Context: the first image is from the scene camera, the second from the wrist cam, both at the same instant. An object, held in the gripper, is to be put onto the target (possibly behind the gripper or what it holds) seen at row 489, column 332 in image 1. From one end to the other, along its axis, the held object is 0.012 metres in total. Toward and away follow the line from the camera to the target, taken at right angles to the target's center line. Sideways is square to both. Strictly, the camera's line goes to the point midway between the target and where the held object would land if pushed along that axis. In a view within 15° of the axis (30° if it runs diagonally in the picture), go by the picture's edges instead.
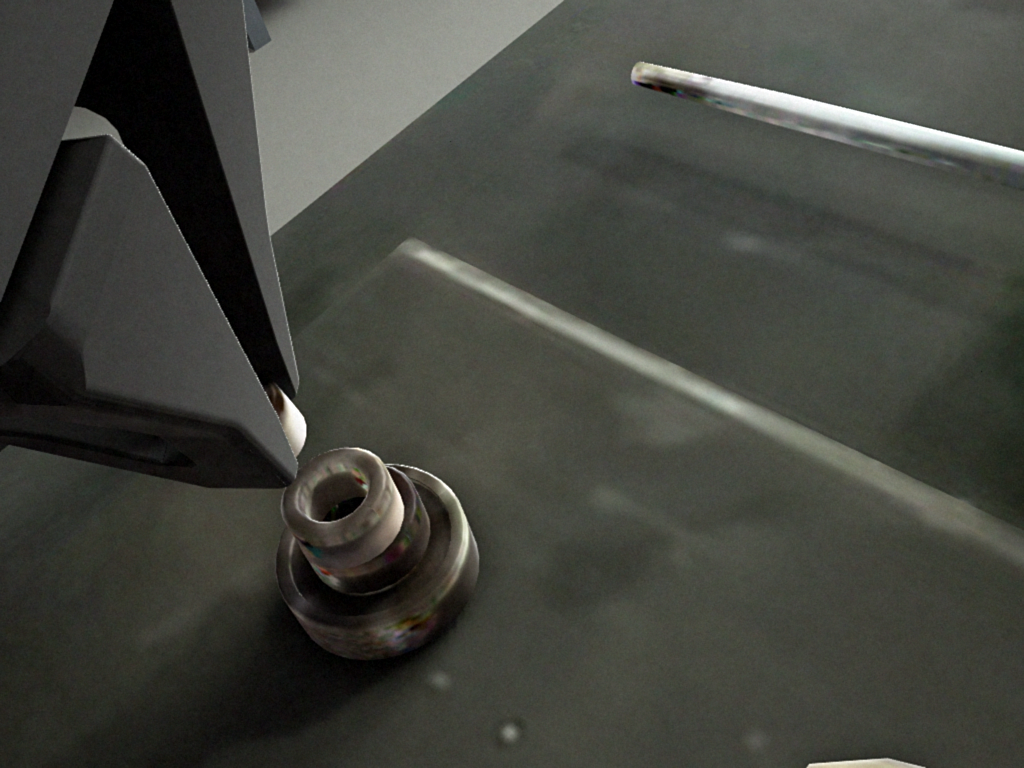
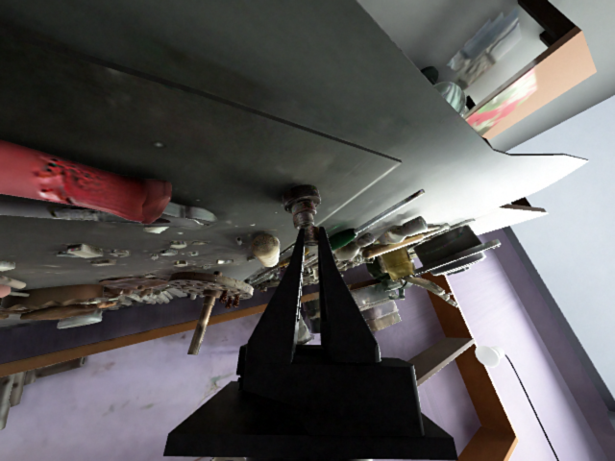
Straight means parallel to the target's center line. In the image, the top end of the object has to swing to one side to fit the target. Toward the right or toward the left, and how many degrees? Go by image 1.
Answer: Toward the right, 8°
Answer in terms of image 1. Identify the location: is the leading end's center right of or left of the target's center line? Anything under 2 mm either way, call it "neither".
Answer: Left
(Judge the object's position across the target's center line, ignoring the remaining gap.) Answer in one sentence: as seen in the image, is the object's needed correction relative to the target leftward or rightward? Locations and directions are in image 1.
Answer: Its needed correction is rightward.
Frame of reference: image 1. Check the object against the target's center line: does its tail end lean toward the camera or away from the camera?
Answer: Toward
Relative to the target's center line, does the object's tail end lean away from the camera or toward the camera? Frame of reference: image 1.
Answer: Toward
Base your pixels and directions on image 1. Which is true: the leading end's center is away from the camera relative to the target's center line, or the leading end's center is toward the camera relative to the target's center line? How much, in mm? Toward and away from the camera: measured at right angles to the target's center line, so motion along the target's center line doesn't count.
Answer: Away, 9.1 mm
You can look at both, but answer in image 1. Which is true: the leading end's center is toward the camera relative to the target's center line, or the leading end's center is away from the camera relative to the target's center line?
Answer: Away
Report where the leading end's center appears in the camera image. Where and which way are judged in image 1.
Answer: [270, 440]
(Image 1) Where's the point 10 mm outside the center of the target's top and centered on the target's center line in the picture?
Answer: [308, 446]
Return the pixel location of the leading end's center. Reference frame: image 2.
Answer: [311, 228]
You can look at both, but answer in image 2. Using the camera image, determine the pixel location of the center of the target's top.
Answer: [304, 226]
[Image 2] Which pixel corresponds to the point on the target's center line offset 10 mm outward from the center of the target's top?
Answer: [307, 238]
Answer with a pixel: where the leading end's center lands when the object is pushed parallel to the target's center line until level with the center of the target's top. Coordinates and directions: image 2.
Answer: [310, 221]
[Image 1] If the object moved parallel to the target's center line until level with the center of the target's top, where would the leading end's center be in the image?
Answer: [284, 463]
